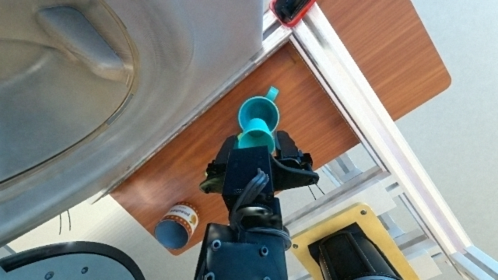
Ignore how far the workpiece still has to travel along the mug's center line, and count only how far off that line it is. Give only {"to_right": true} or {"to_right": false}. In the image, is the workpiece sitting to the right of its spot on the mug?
{"to_right": false}
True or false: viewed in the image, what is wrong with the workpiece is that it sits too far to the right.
False
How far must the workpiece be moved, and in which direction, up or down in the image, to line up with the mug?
14.2 mm up
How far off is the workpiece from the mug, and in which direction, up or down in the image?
14.2 mm down
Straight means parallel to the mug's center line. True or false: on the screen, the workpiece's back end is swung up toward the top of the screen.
False
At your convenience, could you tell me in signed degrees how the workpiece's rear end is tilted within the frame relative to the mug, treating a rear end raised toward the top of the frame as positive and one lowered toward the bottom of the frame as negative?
-12.4°
